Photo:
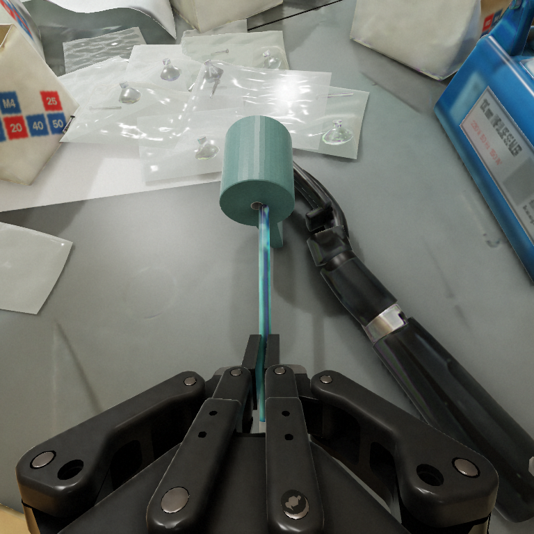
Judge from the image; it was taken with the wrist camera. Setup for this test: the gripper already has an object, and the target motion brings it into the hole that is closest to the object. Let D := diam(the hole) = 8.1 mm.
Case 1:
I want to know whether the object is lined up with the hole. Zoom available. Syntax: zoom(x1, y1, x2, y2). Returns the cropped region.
zoom(200, 170, 300, 270)
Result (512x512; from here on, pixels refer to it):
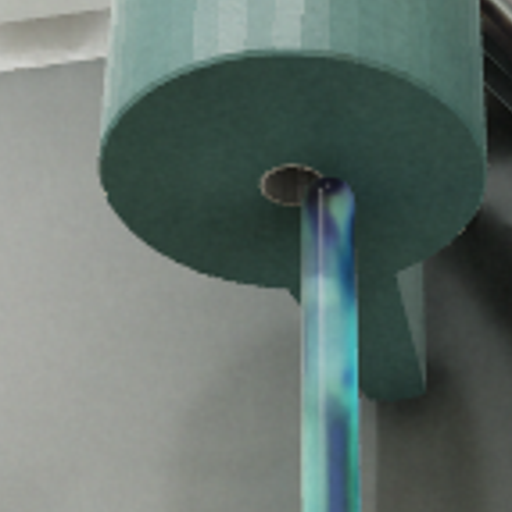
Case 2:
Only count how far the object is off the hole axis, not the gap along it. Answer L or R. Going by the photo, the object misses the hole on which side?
R
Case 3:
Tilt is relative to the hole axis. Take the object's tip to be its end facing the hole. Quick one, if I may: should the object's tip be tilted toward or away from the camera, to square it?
Away
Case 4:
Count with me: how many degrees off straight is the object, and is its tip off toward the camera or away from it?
5 degrees, toward the camera.
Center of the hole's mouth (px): (293, 186)
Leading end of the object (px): (328, 187)
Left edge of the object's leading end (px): (302, 187)
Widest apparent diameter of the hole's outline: 61 px
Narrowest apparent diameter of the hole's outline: 37 px
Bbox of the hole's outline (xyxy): [263, 167, 324, 204]
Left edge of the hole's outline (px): (263, 185)
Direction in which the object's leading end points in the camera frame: [-0.01, -0.94, 0.34]
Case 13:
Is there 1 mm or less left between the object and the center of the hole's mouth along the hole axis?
Yes
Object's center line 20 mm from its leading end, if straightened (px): (327, 314)
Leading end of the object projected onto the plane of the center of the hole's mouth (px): (328, 186)
